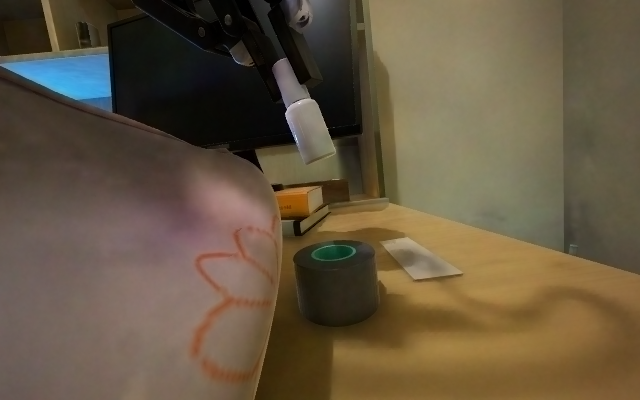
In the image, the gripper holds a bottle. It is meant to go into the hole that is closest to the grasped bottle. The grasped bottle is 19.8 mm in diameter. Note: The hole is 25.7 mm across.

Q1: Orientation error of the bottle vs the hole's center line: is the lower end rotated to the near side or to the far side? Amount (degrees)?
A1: 2° to the far side
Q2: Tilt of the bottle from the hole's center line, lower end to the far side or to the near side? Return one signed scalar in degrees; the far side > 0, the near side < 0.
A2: +2
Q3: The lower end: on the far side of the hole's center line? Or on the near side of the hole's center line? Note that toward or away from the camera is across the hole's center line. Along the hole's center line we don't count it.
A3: Near side
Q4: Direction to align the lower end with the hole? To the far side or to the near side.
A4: Far side
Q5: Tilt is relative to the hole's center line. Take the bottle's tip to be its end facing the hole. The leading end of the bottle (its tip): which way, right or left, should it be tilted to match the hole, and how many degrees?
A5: Left, 15°
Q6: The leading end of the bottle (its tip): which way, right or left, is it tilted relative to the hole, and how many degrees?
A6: Right, 15°
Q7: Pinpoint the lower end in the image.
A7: [321, 159]
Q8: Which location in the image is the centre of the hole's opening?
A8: [333, 252]
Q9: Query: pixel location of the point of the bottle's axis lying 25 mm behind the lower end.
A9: [304, 119]
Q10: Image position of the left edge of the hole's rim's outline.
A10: [313, 254]
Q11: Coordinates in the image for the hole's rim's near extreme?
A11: [334, 259]
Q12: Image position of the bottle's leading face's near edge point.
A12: [321, 158]
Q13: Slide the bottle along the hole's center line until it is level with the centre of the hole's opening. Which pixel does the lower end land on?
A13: [332, 257]
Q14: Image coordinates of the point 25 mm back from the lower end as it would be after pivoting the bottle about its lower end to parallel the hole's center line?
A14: [316, 116]
